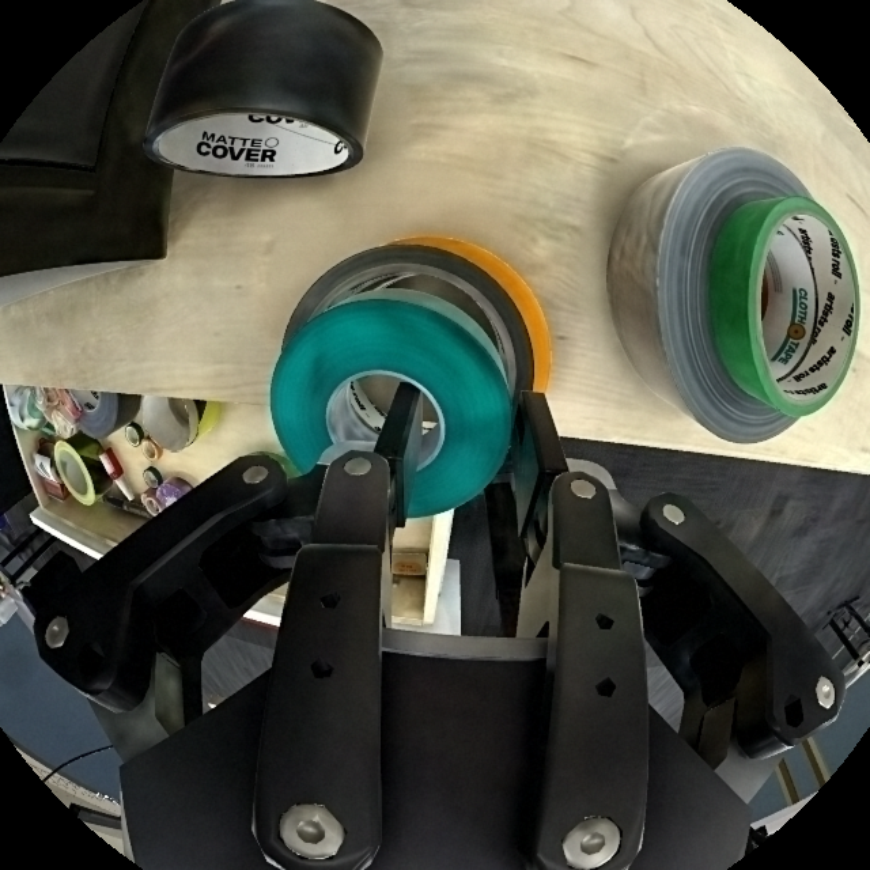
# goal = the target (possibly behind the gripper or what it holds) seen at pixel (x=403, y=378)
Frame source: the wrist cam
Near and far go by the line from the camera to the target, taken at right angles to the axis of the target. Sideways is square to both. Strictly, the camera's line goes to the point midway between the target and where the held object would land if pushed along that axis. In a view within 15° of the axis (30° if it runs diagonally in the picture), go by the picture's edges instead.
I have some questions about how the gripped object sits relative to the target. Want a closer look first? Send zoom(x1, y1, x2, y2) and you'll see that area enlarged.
zoom(250, 170, 650, 570)
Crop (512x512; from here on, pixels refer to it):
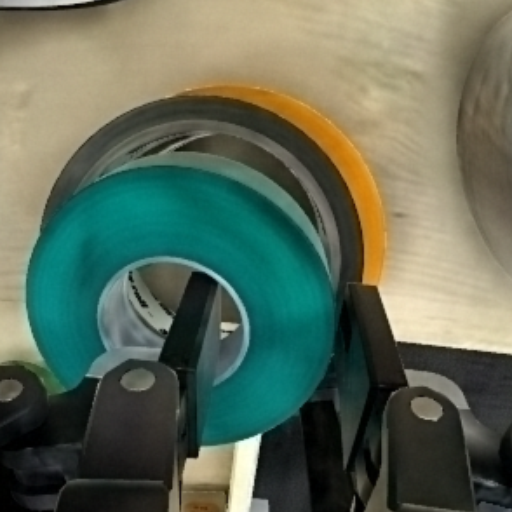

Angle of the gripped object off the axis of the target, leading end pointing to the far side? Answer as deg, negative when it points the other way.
-8

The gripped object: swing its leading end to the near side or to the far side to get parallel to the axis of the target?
Far side

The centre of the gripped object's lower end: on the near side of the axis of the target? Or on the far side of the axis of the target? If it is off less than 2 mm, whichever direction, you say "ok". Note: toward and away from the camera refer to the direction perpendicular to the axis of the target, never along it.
Far side

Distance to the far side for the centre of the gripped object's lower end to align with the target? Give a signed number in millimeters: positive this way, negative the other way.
-3.7
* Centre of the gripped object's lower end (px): (187, 291)
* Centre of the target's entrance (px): (196, 267)
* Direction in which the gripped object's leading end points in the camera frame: [0.09, -0.52, 0.85]
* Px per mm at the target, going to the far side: 3.4
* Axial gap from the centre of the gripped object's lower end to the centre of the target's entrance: 10.8 mm
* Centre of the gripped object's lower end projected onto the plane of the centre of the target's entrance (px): (193, 280)
